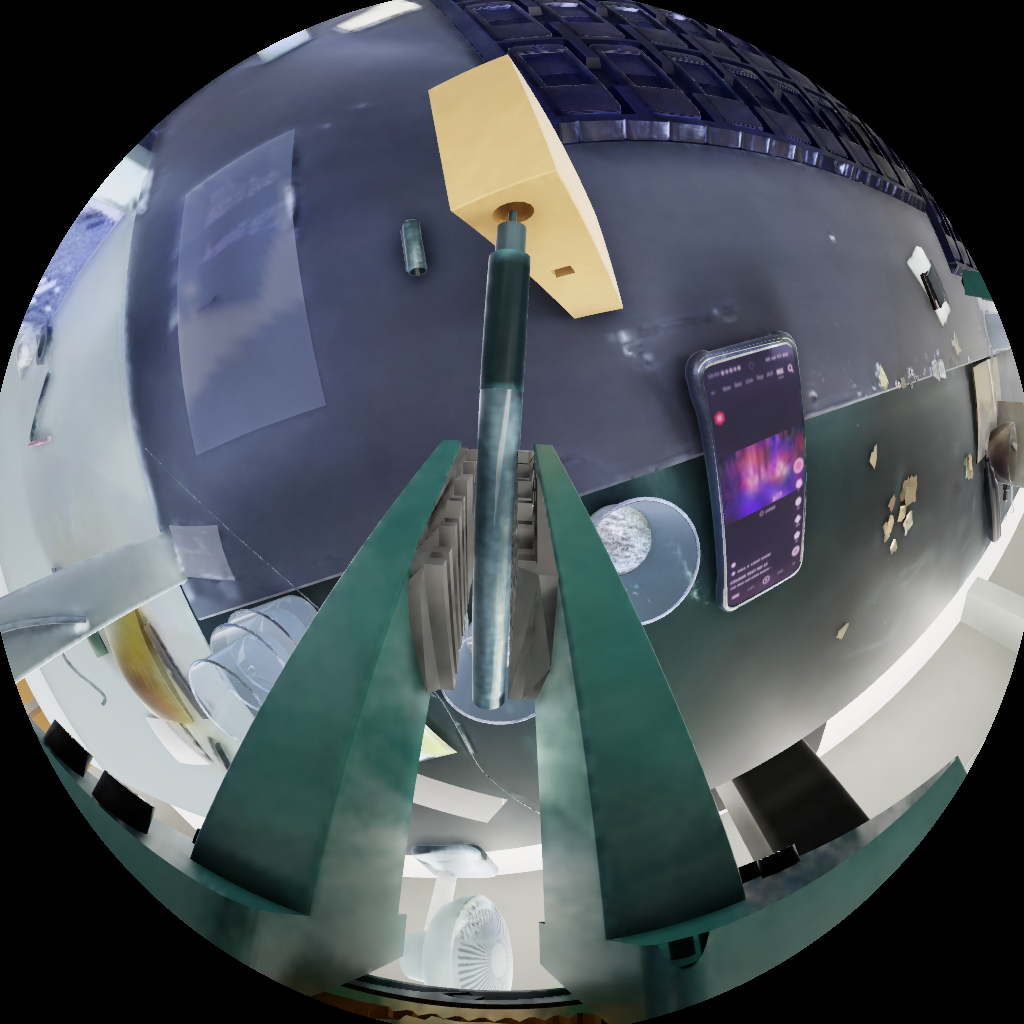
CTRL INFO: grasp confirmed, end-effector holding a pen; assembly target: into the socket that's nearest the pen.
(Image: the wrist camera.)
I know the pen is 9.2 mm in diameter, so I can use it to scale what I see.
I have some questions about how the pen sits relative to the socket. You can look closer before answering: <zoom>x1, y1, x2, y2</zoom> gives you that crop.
<zoom>440, 160, 600, 320</zoom>
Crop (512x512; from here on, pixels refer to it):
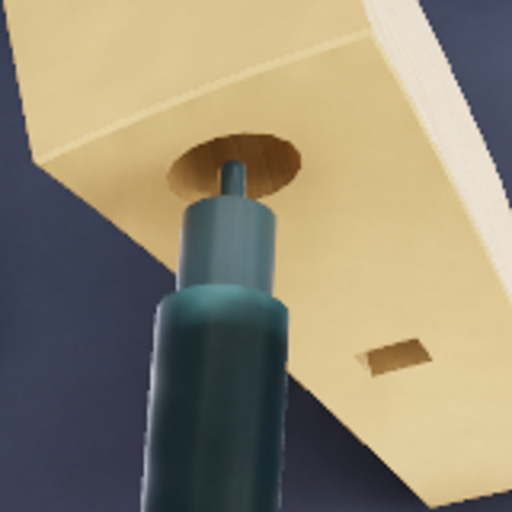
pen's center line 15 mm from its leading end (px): [222, 326]

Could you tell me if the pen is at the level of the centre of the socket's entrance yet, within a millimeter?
yes
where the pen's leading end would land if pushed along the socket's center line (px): [232, 157]
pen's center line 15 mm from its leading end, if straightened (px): [274, 322]
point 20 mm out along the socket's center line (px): [288, 388]
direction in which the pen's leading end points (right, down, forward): [0.05, -0.97, -0.22]
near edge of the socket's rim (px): [225, 135]
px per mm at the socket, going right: 13.5
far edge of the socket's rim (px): [243, 204]
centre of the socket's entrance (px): [234, 171]

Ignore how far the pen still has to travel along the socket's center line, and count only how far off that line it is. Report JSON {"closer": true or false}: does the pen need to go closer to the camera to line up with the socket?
{"closer": false}

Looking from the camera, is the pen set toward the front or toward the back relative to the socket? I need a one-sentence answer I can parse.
It is set toward the front.
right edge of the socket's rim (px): [302, 158]
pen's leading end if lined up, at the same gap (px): [235, 175]

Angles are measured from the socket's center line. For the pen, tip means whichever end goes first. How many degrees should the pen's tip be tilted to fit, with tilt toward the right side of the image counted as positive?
-14°

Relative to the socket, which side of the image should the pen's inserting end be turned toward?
Left
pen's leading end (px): [233, 161]
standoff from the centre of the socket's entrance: 0.4 mm
